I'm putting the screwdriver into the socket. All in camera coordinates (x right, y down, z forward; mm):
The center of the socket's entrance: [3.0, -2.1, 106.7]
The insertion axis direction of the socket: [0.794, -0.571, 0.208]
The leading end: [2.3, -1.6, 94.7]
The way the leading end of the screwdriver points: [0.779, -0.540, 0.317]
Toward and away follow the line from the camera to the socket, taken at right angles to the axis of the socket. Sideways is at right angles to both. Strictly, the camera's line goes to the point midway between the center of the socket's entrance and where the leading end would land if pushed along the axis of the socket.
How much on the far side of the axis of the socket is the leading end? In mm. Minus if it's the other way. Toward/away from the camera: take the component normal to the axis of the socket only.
-11.5
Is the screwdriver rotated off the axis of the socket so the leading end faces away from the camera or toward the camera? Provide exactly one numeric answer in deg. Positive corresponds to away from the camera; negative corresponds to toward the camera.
6.5
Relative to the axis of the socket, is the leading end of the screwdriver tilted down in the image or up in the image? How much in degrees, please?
0.9 deg down
